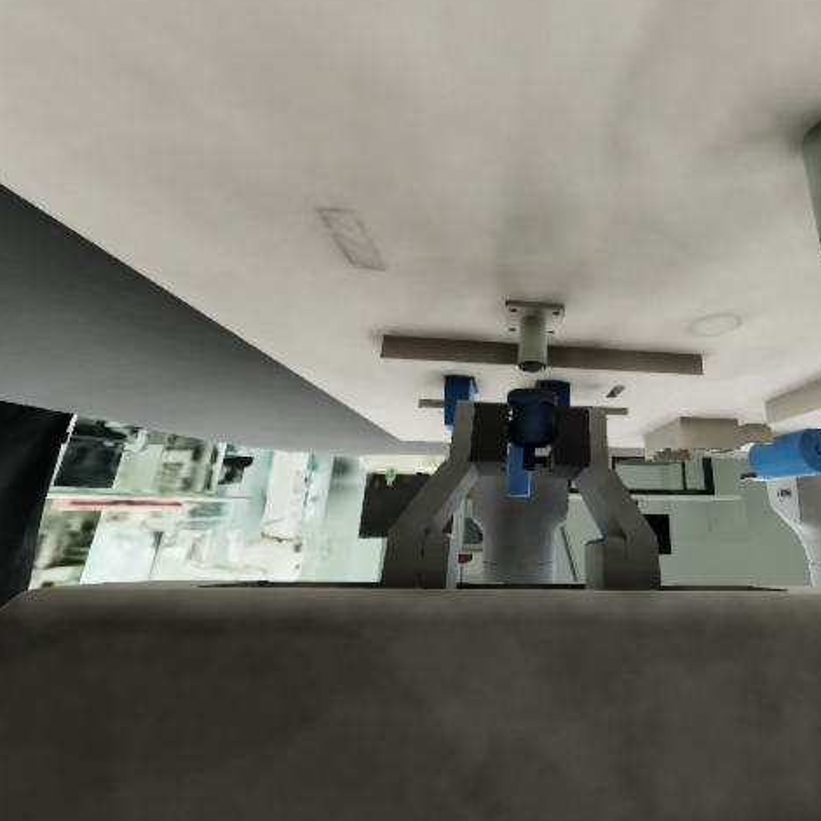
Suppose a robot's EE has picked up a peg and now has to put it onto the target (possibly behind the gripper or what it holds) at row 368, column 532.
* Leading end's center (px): [532, 394]
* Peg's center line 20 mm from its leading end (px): [528, 463]
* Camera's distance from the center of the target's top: 11.2 cm
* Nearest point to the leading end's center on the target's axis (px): [531, 393]
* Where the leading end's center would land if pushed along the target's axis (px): [532, 368]
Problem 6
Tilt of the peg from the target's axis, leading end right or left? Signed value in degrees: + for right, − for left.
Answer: 1
